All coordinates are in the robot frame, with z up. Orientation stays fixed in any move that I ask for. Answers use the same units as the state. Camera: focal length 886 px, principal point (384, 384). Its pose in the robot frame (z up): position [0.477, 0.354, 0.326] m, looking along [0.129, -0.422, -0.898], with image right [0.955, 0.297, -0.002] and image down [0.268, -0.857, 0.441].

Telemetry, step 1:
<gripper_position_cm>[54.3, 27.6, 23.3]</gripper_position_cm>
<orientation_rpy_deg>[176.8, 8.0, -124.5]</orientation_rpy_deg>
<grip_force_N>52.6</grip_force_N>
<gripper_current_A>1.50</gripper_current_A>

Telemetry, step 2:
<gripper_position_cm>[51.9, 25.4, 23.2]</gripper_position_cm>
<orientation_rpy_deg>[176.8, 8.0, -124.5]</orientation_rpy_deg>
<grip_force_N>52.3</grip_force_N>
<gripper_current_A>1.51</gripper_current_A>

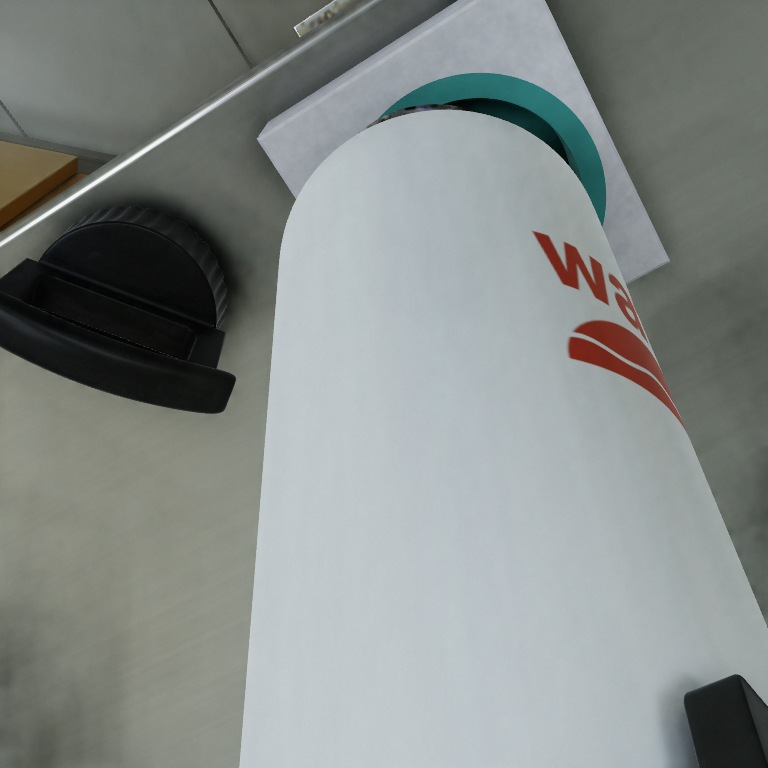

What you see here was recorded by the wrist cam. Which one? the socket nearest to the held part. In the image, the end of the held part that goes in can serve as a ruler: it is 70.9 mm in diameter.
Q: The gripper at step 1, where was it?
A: [54.3, 27.6, 23.3]
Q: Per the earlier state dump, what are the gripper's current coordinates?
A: [51.9, 25.4, 23.2]
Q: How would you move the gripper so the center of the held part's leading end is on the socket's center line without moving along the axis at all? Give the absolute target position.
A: [53.7, 25.1, 23.2]
